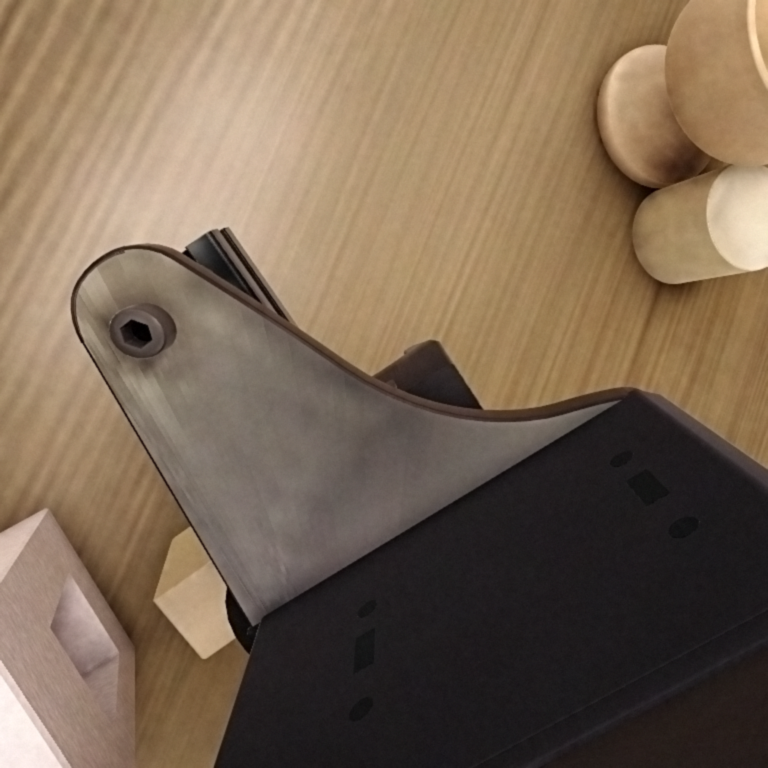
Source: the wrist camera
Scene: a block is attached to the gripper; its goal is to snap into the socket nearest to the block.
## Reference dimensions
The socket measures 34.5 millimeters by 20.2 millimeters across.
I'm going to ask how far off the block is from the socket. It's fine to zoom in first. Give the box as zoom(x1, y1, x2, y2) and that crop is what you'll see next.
zoom(0, 468, 300, 768)
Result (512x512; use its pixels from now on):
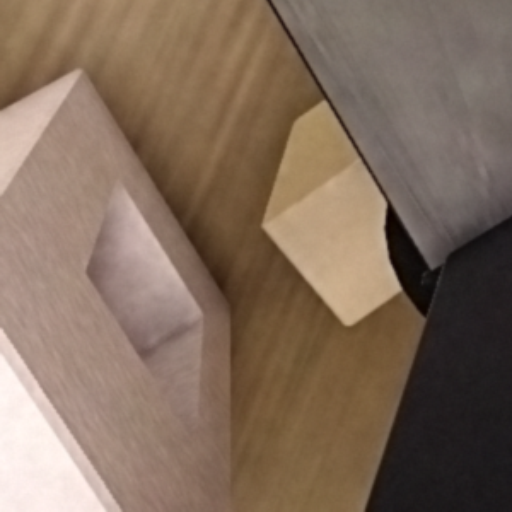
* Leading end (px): [317, 217]
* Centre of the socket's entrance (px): [152, 296]
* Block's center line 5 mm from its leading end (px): [353, 191]
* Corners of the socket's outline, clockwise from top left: [117, 177], [203, 314], [196, 445], [85, 272]
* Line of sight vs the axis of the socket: 78°
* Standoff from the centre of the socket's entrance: 18.3 mm
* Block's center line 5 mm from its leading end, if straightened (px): [356, 192]
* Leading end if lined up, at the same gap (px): [306, 201]
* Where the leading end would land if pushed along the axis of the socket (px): [166, 310]

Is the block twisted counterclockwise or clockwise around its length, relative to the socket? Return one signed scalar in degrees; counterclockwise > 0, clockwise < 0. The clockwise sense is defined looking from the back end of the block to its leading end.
+3

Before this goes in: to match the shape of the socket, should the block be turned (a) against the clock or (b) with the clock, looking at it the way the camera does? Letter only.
b

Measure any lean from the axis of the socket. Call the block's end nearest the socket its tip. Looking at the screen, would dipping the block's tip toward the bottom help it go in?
No

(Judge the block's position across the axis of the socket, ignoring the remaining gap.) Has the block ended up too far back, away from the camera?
Yes

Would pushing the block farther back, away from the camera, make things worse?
Yes

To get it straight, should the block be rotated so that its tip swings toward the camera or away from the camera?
Toward the camera

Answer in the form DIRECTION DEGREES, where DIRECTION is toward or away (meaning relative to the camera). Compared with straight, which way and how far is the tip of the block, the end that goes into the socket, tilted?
away 15

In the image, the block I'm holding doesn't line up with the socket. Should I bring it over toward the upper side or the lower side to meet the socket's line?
upper

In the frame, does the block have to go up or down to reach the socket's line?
It has to go up in the frame.
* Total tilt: 15°
